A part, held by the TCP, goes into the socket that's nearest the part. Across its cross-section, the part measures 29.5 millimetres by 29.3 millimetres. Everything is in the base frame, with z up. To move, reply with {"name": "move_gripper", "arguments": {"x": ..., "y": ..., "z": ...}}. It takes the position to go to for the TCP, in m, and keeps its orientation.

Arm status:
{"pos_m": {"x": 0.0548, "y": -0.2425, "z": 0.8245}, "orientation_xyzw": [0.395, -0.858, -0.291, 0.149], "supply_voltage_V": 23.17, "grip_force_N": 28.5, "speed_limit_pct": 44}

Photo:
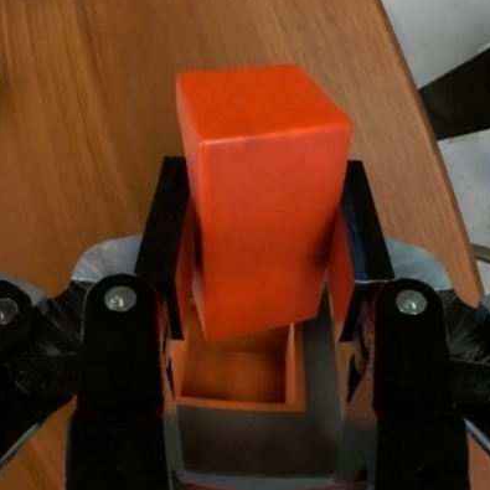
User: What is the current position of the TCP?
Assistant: {"x": 0.0548, "y": -0.2425, "z": 0.8245}
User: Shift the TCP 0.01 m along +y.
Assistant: {"name": "move_gripper", "arguments": {"x": 0.0548, "y": -0.2325, "z": 0.8245}}
